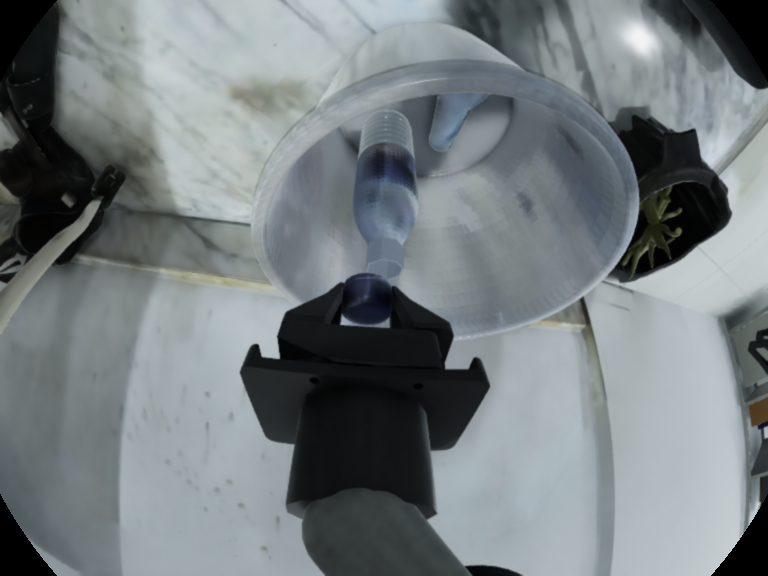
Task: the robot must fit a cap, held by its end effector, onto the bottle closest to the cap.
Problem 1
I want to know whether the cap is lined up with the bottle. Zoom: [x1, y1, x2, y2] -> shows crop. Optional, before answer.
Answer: [320, 230, 430, 340]
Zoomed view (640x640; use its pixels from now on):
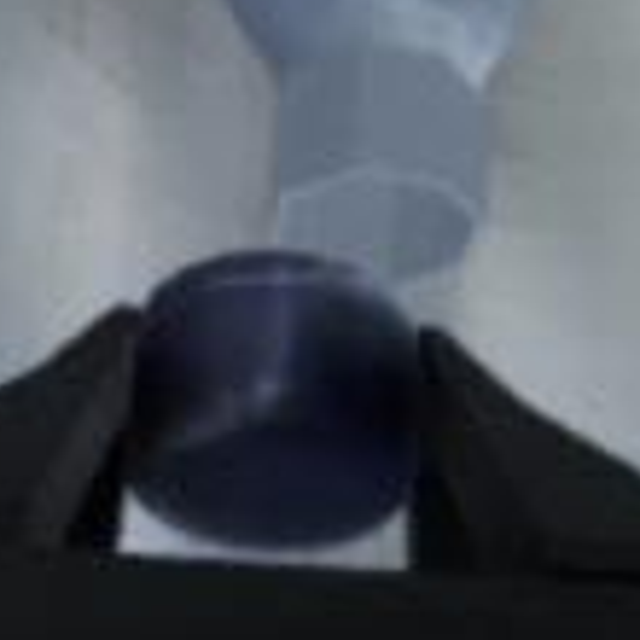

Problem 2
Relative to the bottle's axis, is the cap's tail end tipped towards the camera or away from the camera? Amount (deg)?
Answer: towards, 6 degrees

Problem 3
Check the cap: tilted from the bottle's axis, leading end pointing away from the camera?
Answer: yes

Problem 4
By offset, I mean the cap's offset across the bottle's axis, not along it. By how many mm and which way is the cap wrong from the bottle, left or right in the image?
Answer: 12.3 mm left

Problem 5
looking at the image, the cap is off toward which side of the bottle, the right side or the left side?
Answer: the left side

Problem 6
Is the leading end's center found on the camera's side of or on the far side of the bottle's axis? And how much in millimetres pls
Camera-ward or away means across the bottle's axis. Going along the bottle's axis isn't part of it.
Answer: camera's side, 8.0 mm

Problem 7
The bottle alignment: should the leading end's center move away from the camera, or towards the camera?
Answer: away
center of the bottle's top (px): (376, 232)
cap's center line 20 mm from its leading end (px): (269, 465)
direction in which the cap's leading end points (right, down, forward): [0.02, -0.81, 0.58]
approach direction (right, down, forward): [0.01, -0.87, 0.50]
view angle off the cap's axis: 54 degrees
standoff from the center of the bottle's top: 19.4 mm
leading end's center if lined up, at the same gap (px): (375, 360)
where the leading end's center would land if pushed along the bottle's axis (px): (283, 194)
